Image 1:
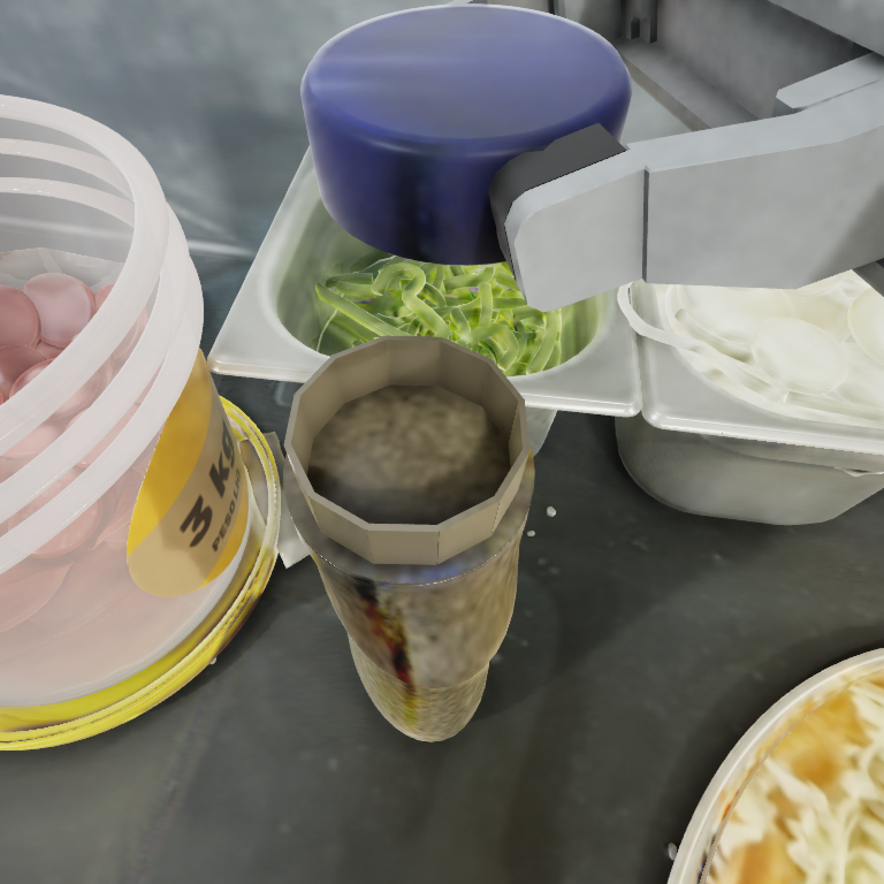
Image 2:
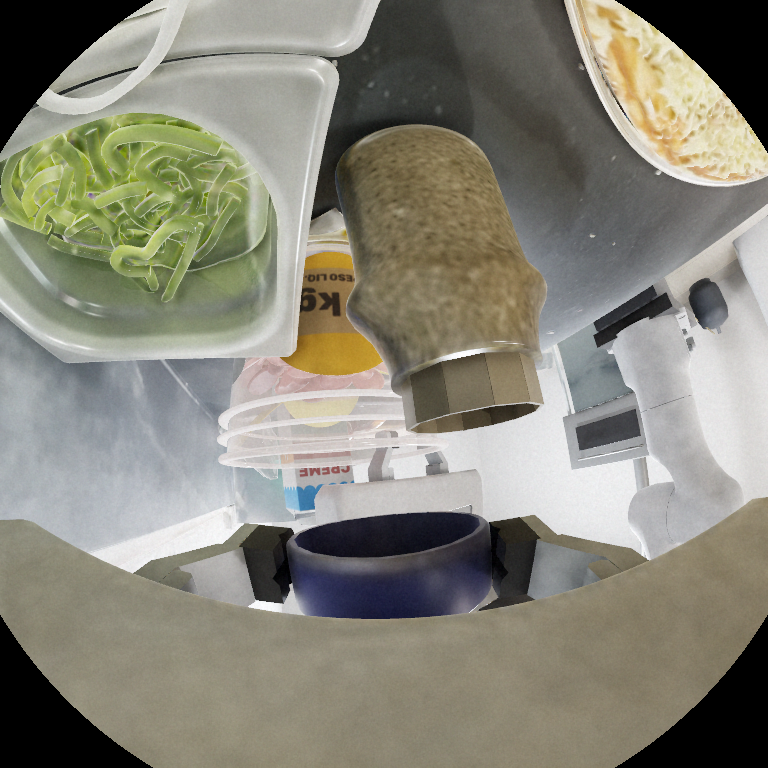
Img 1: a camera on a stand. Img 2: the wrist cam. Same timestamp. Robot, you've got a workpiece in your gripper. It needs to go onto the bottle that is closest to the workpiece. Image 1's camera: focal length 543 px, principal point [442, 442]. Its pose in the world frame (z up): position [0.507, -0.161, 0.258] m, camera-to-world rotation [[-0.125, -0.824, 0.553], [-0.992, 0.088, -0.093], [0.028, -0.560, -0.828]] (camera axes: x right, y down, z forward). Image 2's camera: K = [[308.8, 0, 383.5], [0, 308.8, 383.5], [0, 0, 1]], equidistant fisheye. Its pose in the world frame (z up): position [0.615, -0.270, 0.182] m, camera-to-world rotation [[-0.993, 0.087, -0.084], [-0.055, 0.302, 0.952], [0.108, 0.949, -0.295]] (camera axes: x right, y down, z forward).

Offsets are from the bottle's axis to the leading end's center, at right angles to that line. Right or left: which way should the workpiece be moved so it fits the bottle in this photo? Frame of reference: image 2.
right
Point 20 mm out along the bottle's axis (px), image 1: [405, 355]
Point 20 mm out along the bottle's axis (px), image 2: [484, 475]
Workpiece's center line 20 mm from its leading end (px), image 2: [394, 592]

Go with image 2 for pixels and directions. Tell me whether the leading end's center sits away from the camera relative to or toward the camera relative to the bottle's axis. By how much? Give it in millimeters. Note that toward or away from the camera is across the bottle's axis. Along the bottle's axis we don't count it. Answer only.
Toward, 23.0 mm

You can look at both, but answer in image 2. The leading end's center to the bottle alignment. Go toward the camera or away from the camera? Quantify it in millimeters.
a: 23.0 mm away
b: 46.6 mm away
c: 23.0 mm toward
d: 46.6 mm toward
a
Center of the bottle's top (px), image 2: [476, 420]
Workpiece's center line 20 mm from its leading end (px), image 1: [465, 62]
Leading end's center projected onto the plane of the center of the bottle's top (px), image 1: [455, 297]

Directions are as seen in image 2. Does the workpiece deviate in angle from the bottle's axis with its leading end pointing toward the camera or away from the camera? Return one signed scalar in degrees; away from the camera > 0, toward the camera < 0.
-2

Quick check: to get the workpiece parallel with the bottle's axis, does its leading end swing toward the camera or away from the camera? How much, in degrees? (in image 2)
Away, 2 degrees
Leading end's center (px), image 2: [387, 529]
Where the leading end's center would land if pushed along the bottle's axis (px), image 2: [375, 424]
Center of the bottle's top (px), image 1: [408, 422]
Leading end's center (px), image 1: [463, 176]
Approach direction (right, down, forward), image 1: [-0.03, 0.56, 0.83]

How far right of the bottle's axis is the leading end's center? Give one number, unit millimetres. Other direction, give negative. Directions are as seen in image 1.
10.0
